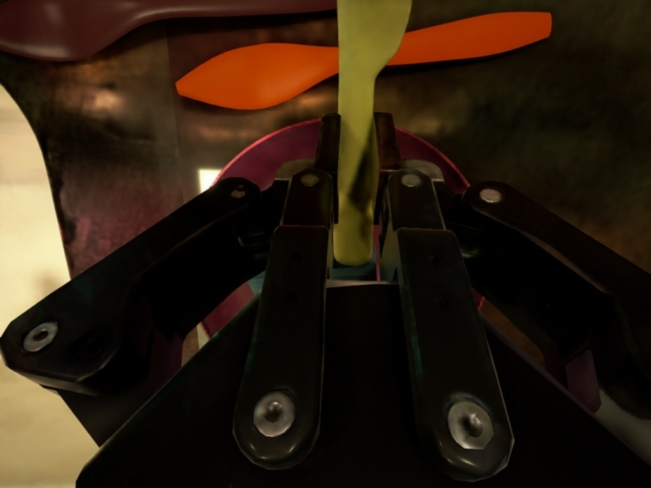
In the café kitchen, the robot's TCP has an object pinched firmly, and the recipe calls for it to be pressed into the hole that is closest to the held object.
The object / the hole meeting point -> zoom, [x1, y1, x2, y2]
[240, 140, 420, 320]
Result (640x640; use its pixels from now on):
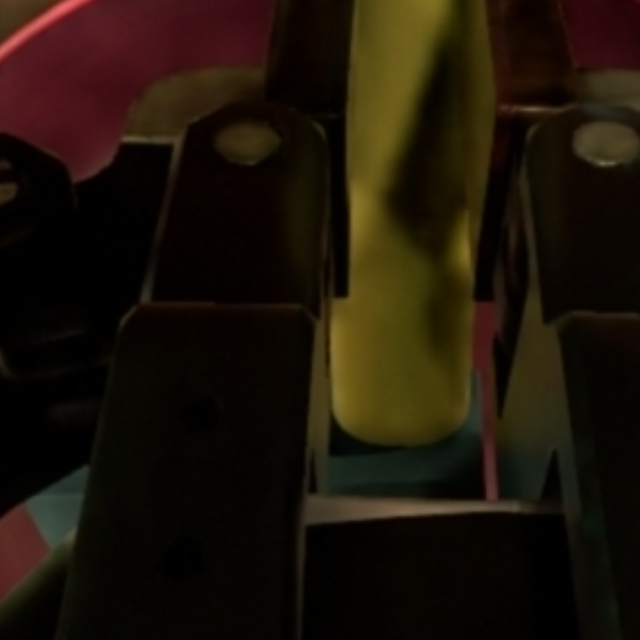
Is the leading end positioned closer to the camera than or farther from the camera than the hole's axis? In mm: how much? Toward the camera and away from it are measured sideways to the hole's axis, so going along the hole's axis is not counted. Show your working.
Leading end at (399, 440), hole at (357, 431)
Gap along the axis ≈ 0.7 mm
Pushed straight in, it lands at (400, 442)
Its miss has a component of 18.5 px closer to the camera
Scale that way ≈ 5.08 px/mm
Offset = 18.5 / 5.08 = 3.6 mm
Final answer: 3.6 mm closer
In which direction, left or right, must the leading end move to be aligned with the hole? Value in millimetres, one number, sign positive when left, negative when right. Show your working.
Leading end at (399, 440), hole at (357, 431)
Gap along the axis ≈ 0.7 mm
Pushed straight in, it lands at (400, 442)
Its miss has a component of 40.6 px right
Scale that way ≈ 6.48 px/mm
Offset = 40.6 / 6.48 = 6.3 mm
Final answer: 6.3
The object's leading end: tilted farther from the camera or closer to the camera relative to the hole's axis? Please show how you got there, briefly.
If it were straight, the object would be seen about 38° from end-on
It's seen about 41° from end-on
Its back end leans 41 - 38 = 3° farther from the camera, so its leading end points closer to the camera
Final answer: closer
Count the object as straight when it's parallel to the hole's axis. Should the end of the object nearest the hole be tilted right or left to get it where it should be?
right
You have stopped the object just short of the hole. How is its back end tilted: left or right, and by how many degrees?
Right, 6°
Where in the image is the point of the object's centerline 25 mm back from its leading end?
(402, 321)
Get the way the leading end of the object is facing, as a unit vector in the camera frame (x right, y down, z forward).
[0.05, 0.70, 0.72]
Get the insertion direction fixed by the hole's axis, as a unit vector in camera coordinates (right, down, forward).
[0.15, 0.66, 0.74]
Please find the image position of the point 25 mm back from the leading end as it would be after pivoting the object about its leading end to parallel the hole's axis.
(383, 328)
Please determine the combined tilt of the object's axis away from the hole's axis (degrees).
7
